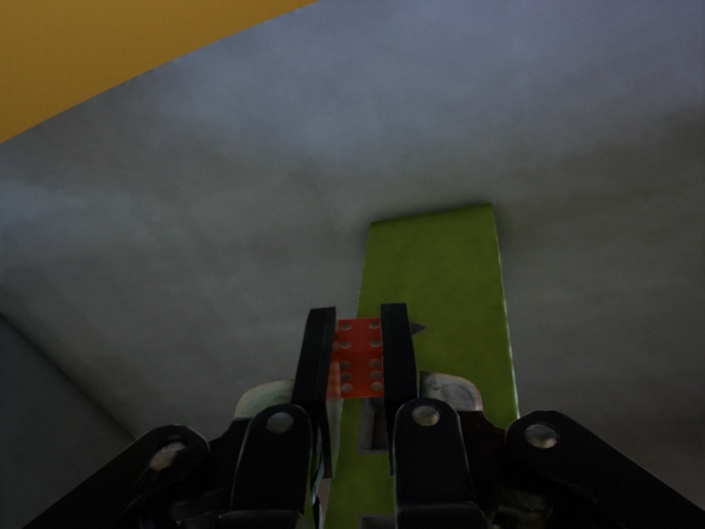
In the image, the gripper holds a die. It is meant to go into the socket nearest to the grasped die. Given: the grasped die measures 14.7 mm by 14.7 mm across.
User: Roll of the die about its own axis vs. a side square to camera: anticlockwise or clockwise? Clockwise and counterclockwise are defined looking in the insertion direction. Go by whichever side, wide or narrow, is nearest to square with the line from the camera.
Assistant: clockwise
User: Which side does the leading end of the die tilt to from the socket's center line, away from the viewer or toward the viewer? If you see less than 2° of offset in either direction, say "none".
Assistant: toward
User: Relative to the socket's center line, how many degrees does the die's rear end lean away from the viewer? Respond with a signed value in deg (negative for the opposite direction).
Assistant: 7
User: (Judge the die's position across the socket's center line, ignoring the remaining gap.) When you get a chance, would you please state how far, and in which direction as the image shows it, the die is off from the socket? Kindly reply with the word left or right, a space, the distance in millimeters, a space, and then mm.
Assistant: left 2.9 mm
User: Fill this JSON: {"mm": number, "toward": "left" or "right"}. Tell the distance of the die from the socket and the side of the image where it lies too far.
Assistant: {"mm": 2.9, "toward": "left"}
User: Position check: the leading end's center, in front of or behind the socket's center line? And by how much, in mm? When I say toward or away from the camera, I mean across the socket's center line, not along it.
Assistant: behind, 5.2 mm
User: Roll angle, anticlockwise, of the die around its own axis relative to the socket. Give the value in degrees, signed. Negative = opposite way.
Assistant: 9
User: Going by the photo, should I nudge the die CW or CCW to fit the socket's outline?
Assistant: Nudge it 9° CW.
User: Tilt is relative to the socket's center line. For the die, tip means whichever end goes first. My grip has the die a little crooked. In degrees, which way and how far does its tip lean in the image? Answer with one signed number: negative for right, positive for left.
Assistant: 15°
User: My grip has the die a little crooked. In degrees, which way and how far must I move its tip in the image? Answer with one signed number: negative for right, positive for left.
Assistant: -15°
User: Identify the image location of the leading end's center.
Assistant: (362, 378)
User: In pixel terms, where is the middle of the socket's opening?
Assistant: (393, 420)
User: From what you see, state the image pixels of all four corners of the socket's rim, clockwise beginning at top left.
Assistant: (366, 395), (425, 391), (423, 448), (359, 450)
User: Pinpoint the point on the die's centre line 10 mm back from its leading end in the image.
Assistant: (359, 349)
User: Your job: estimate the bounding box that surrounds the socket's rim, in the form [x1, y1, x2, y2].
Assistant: [359, 391, 425, 450]
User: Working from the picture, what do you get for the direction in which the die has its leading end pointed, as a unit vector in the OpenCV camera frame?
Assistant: [0.07, 0.86, 0.50]
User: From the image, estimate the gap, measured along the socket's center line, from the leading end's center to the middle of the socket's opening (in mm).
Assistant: 15.2 mm
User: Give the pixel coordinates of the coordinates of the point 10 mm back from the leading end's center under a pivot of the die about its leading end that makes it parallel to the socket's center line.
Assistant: (351, 355)
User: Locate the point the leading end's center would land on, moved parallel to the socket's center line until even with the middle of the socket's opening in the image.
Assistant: (377, 410)
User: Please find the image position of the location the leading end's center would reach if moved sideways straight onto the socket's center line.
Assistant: (379, 388)
